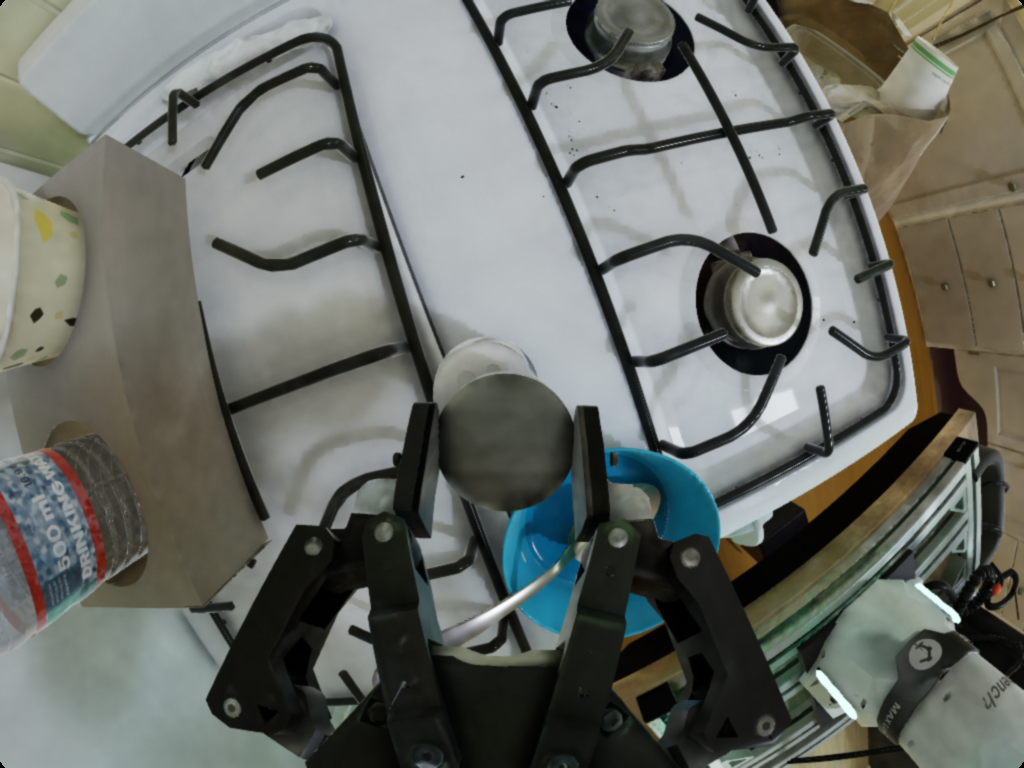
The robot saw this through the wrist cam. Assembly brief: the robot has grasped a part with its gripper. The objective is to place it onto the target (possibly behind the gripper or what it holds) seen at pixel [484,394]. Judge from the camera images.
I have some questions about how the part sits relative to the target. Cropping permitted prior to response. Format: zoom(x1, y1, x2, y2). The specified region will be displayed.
zoom(370, 290, 680, 600)
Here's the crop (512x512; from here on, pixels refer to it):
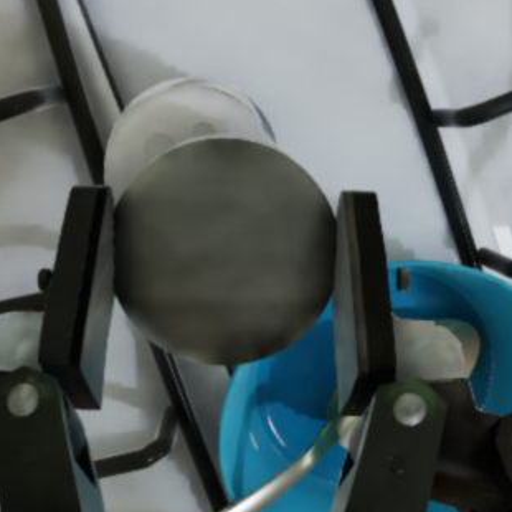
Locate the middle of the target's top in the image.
(188, 173)
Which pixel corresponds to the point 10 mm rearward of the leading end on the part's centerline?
(223, 252)
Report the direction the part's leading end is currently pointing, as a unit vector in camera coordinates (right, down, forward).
[-0.01, -0.09, 1.00]
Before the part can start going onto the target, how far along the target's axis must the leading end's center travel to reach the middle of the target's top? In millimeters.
Can't tell exactly when looking along the axis: about 0 to 17 mm. A side view would settle it.
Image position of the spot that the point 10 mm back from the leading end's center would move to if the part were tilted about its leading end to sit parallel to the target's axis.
(223, 253)
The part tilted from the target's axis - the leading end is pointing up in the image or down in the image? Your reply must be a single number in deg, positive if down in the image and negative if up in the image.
1
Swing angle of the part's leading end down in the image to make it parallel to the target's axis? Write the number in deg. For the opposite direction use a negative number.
-1
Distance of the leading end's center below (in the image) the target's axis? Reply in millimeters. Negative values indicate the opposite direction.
13
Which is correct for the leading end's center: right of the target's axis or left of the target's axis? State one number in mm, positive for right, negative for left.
8
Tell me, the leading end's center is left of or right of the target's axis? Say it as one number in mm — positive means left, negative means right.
-8
